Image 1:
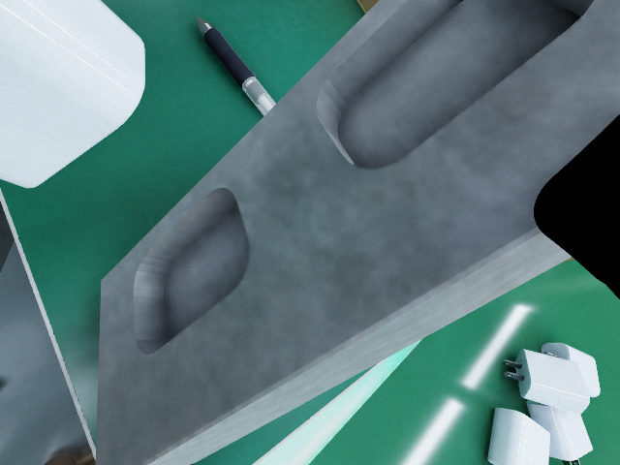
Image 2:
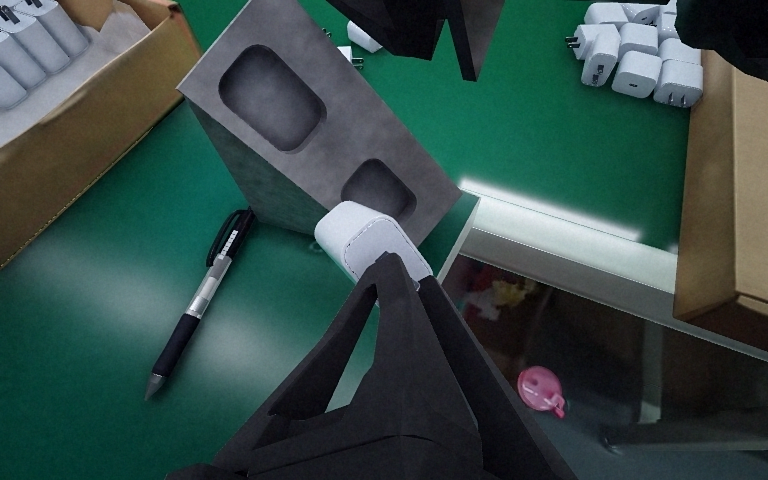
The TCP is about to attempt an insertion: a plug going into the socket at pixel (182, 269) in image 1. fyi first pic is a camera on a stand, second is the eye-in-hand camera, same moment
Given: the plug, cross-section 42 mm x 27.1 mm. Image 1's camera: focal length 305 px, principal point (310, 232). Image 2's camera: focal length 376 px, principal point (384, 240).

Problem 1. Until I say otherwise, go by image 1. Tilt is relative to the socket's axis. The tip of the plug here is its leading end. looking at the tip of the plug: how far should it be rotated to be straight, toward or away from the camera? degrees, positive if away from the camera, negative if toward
-9°
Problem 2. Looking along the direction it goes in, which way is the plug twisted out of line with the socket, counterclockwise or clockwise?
It's twisted 11° clockwise out of line.
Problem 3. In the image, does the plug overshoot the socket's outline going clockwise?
Yes.
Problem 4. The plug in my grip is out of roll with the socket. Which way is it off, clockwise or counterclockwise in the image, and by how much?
Clockwise, by 11°.
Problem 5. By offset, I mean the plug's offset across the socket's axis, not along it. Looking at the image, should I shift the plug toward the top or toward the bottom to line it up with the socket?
Shift it toward the bottom of the image.
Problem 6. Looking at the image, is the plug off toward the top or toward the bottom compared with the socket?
It's off toward the top of the image.
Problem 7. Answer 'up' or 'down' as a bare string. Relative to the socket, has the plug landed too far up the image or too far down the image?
up
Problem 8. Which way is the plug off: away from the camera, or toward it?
away
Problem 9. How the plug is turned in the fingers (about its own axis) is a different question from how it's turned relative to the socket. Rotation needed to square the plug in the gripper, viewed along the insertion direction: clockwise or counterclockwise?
Counterclockwise
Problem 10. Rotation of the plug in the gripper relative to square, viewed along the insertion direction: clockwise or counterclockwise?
Clockwise
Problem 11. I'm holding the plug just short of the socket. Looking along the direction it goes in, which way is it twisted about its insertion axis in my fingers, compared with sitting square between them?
Clockwise
